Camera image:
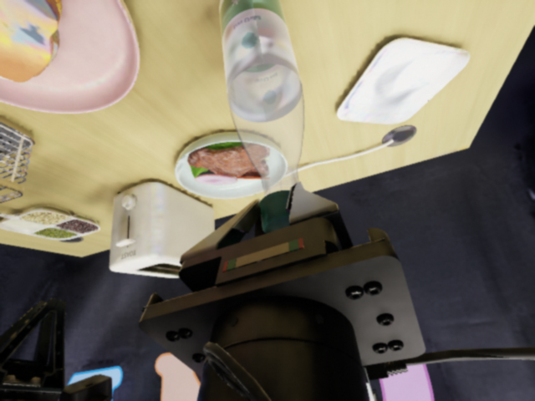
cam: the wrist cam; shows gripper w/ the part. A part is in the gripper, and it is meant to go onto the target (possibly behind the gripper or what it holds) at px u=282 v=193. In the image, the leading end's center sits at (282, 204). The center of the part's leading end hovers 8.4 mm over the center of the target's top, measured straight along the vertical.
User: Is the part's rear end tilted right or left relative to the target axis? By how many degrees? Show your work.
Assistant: Leading end at (282, 204)
10 mm back along its center line: (284, 216)
If it were straight, that would be at (284, 218)
The difference has a component of 0.1 px left
At about 1.5 px/mm, that's 0.1 / 1.5 = 0.1 mm
Its rear end leans asin(0.1 / 10) = 1° that way, so its leading end points right
Answer: 1 deg left

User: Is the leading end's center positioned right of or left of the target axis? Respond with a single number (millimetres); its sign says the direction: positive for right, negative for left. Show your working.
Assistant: Leading end at (282, 204), target at (282, 193)
Gap along the axis ≈ 8.4 mm
Pushed straight on, it lands at (280, 193)
Its miss has a component of 2.3 px left
Scale that way ≈ 1.44 px/mm
Offset = 2.3 / 1.44 = 1.6 mm
Answer: -1.6

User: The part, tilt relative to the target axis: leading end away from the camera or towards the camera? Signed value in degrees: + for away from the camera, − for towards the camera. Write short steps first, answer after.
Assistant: If it were straight, the part would be seen about 67° from end-on
It's seen about 56° from end-on
Its rear end leans 67 - 56 = 11° towards the camera, so its leading end points away from the camera
Answer: +11

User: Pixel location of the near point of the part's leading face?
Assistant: (279, 190)

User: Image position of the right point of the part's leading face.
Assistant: (305, 200)

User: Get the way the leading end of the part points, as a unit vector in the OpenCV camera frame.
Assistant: [-0.10, -0.81, 0.58]

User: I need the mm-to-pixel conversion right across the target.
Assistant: 1.4
